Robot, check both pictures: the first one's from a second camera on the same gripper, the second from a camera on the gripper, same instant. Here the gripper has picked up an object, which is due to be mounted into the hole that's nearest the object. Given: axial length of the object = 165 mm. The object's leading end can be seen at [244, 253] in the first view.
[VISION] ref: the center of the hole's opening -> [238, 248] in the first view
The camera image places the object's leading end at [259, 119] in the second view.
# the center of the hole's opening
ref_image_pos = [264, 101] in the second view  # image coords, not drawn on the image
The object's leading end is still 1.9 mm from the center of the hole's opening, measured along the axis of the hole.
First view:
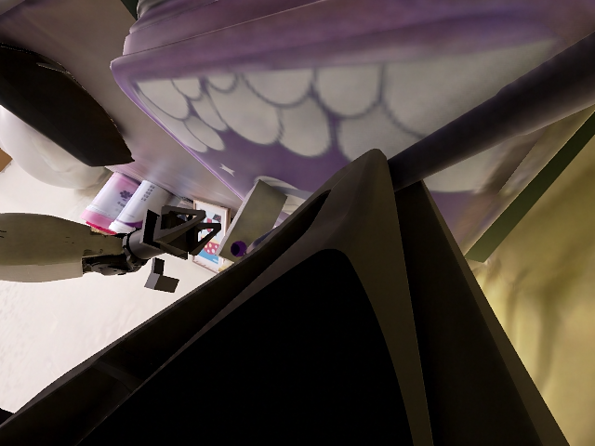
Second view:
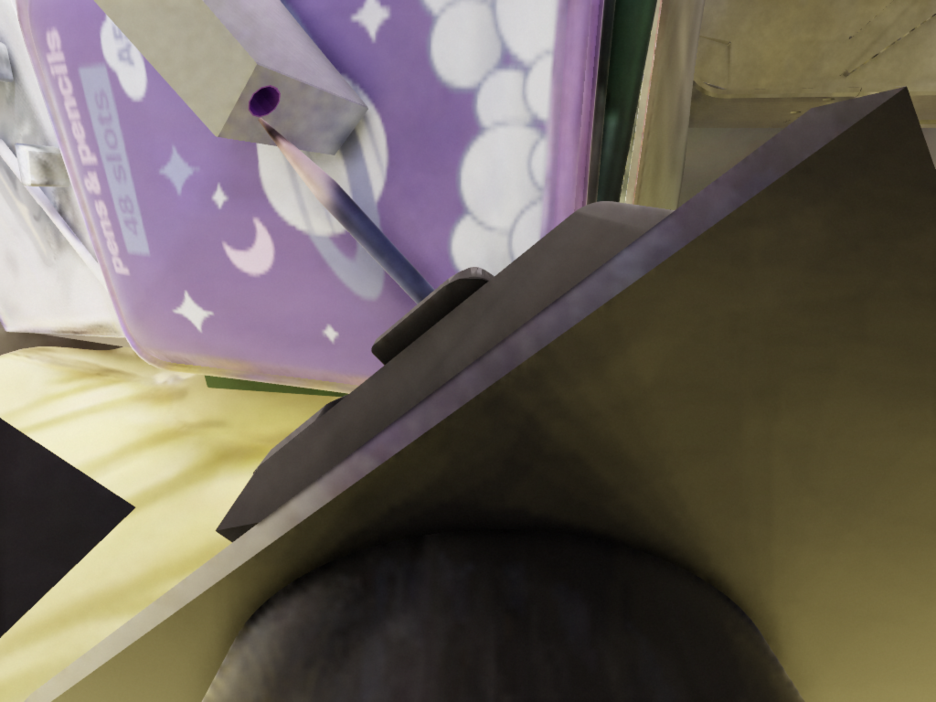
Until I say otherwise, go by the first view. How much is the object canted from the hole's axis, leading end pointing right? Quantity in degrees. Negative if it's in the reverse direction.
-10
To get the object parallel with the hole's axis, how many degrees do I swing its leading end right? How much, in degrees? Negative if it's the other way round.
10
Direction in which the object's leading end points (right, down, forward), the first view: [-0.54, 0.29, 0.79]
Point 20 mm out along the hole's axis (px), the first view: [245, 248]
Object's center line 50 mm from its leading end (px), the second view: [399, 267]
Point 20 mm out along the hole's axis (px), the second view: [319, 165]
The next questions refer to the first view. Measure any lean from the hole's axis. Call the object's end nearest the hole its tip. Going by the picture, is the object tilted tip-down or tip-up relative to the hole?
tip-down
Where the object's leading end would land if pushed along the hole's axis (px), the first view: [243, 253]
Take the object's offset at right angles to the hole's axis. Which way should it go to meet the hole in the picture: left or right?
Left
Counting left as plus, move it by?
3 mm
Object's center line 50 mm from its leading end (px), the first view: [289, 229]
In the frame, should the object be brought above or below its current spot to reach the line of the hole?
Above
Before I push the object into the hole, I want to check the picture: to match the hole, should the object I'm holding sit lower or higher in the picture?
higher
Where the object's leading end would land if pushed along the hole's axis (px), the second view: [254, 112]
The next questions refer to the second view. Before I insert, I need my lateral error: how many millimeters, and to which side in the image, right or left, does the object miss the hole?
4 mm, left
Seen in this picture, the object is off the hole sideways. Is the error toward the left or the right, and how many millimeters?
Toward the left, 4 mm
